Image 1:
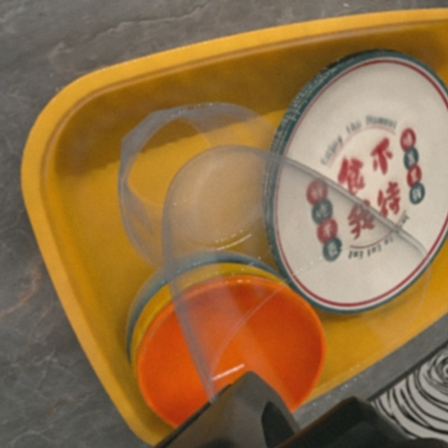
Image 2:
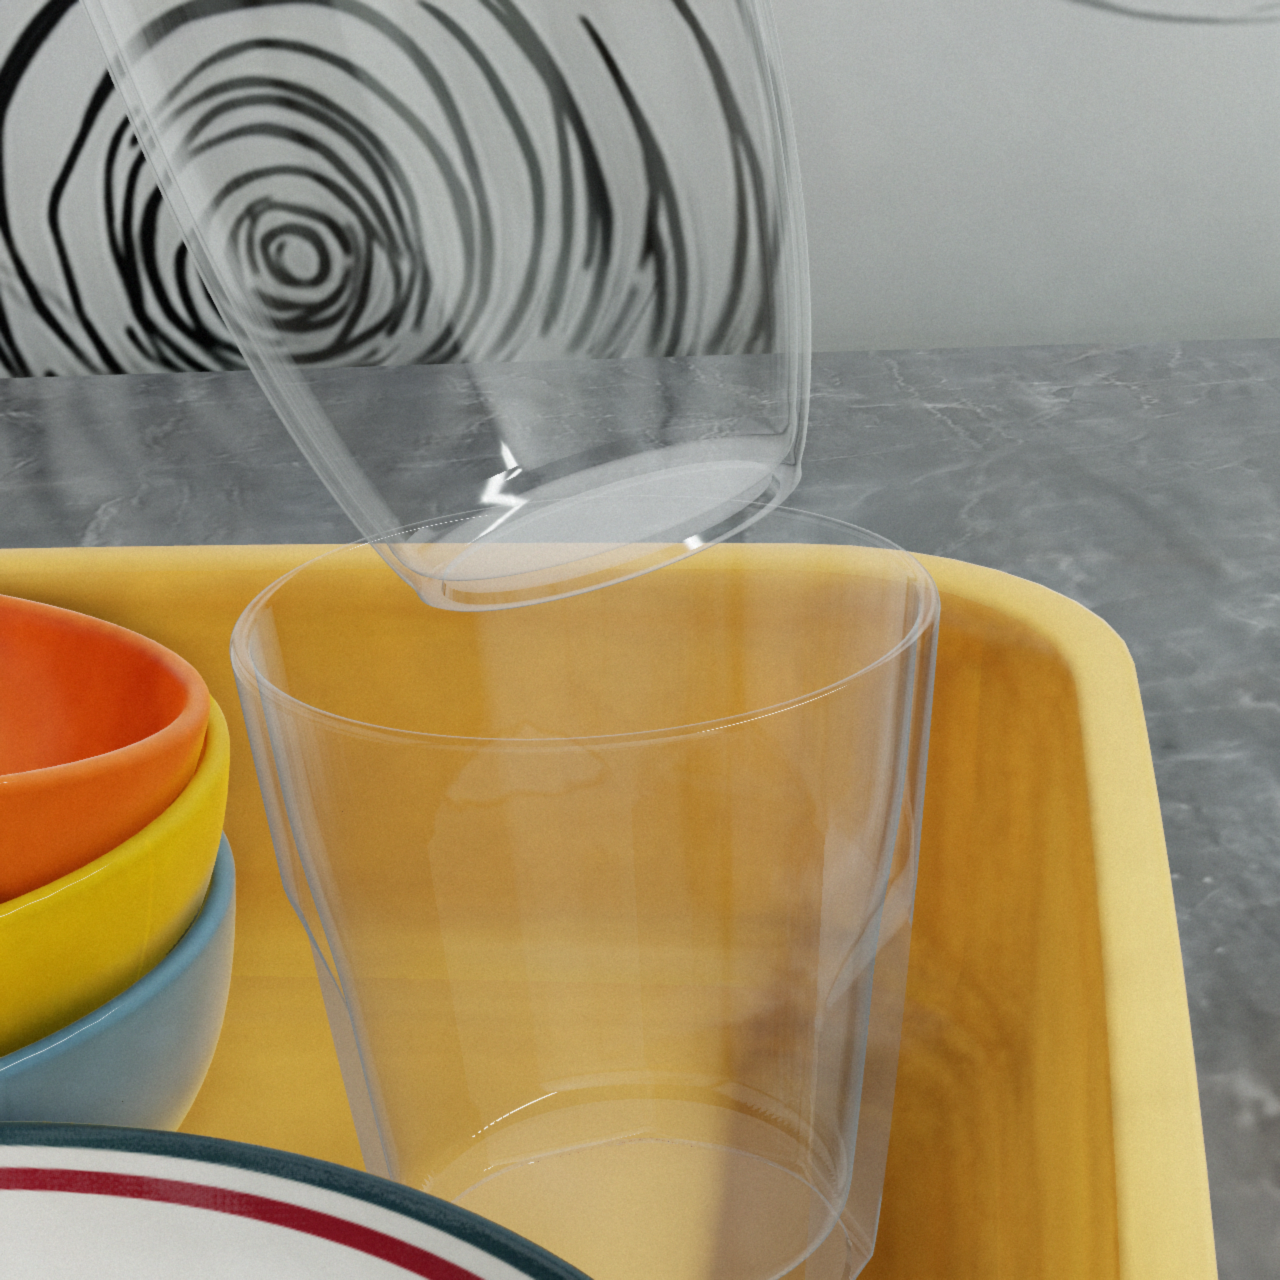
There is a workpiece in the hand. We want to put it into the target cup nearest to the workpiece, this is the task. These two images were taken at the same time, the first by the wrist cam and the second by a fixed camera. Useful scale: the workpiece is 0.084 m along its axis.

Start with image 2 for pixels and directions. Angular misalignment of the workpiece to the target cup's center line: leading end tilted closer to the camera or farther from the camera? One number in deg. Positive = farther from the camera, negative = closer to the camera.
-5
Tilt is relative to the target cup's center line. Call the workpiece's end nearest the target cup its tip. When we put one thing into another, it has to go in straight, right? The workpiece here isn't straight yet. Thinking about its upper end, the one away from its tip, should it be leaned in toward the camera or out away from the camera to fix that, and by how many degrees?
In toward the camera, 5 degrees.
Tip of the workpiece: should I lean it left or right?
Left.
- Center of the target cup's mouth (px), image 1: [214, 198]
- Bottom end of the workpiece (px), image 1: [219, 196]
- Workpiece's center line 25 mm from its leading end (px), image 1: [244, 229]
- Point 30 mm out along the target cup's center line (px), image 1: [243, 219]
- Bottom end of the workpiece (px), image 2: [610, 534]
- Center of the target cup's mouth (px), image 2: [584, 605]
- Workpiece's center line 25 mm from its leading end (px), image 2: [543, 332]
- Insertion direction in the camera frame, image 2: [0.06, 0.93, 0.36]
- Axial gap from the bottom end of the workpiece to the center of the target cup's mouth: 8.6 mm
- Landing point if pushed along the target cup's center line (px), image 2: [614, 603]
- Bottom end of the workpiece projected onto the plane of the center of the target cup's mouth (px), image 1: [212, 191]
